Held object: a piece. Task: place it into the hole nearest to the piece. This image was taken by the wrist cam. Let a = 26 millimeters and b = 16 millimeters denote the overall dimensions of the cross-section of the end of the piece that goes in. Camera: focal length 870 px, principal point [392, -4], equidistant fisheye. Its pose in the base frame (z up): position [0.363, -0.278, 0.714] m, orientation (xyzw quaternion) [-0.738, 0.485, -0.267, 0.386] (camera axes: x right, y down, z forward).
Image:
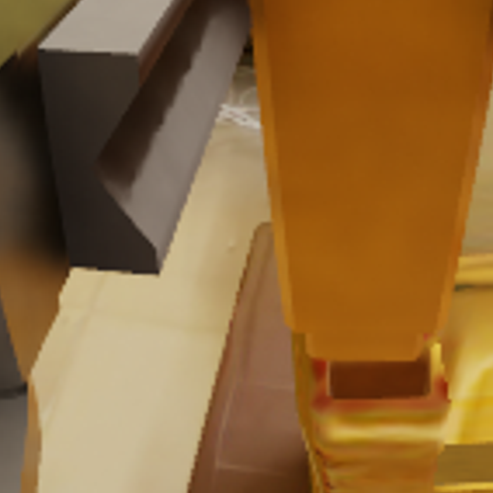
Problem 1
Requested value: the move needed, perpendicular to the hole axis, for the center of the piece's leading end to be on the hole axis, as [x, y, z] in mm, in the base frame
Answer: [7.5, -0.8, 0.0]
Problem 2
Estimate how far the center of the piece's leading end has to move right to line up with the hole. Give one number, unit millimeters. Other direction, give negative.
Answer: 3.8
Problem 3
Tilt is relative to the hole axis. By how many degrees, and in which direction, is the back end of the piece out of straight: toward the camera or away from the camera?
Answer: 7°, toward the camera
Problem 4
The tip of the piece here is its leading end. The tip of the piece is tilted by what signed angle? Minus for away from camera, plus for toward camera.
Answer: -7°
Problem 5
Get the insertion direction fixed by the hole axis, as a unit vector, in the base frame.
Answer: [0.00, 0.00, -1.00]
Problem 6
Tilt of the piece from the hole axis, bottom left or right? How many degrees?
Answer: 1° left
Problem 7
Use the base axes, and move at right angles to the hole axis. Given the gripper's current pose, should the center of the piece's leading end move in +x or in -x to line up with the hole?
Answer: +x
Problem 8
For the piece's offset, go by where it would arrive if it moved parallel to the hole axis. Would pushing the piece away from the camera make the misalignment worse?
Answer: No
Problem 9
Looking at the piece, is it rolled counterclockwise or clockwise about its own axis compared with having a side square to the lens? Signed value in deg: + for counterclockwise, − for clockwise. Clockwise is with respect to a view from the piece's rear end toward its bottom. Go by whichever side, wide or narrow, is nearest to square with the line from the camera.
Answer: 1
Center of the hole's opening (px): [379, 371]
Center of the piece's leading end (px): [364, 329]
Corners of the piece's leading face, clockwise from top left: [309, 298], [419, 300], [421, 360], [306, 358]
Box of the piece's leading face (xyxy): [306, 298, 421, 360]
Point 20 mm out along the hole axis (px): [379, 330]
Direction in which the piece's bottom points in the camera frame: [-0.04, 0.75, 0.66]
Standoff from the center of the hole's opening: 30.1 mm
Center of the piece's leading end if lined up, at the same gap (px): [380, 307]
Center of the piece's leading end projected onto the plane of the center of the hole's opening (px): [364, 392]
